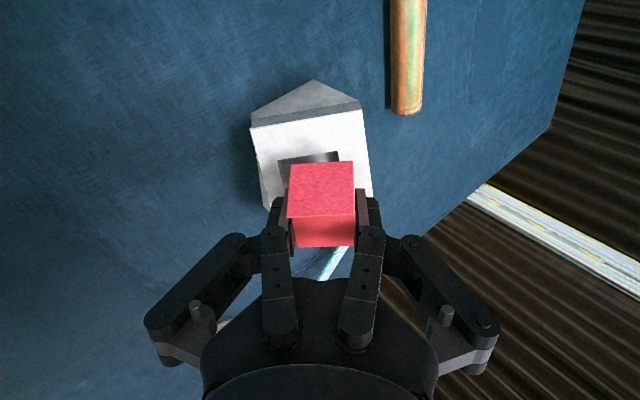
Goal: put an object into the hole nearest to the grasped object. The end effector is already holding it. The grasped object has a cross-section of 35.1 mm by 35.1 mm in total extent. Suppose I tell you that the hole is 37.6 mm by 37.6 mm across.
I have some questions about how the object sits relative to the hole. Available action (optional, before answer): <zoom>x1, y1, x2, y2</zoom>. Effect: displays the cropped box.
<zoom>230, 80, 420, 270</zoom>
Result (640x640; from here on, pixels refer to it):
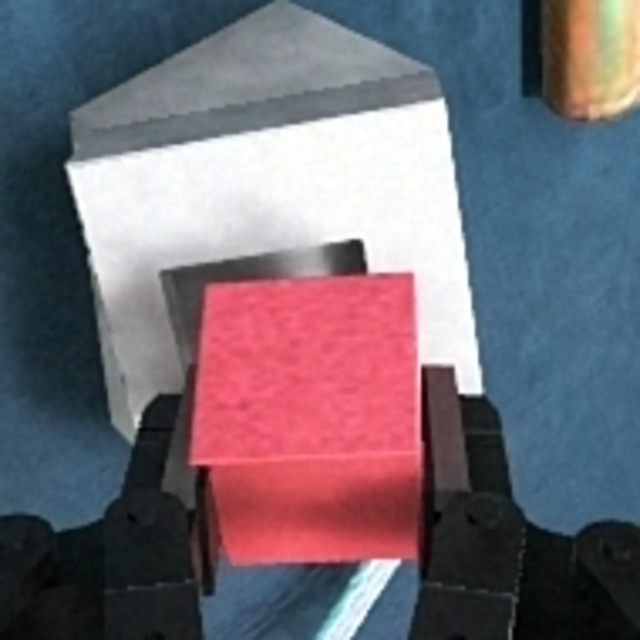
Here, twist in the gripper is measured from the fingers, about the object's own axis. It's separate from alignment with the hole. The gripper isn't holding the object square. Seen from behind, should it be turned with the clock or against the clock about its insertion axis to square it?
It should be turned with the clock.
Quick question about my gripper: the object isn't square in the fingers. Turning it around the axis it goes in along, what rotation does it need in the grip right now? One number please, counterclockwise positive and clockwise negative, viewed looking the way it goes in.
-6°
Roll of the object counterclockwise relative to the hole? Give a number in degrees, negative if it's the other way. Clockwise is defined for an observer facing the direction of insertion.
-4
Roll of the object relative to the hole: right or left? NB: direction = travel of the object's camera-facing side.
Right
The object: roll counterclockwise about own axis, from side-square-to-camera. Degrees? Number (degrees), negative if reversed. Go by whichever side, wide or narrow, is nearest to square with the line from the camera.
8
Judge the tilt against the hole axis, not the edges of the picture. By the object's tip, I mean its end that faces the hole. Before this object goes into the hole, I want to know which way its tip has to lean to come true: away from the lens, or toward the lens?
Away from the lens
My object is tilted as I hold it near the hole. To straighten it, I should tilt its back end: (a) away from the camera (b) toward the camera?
b
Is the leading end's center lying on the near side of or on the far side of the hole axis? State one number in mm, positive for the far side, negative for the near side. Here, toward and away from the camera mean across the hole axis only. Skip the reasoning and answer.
-7.3
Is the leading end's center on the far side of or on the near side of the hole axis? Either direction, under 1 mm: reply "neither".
Near side
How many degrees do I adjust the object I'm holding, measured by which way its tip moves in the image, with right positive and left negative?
3°
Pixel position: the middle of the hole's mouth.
(278, 348)
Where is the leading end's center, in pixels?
(320, 338)
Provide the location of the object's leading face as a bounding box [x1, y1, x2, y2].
[203, 269, 425, 397]
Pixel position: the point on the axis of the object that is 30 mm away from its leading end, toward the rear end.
(317, 486)
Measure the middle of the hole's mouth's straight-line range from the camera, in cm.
23.5 cm
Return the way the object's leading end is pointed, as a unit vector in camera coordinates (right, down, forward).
[0.03, -0.84, 0.55]
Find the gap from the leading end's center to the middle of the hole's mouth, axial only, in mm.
10.4 mm
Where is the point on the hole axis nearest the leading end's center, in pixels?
(275, 371)
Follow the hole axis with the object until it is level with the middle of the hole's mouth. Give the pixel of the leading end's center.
(322, 316)
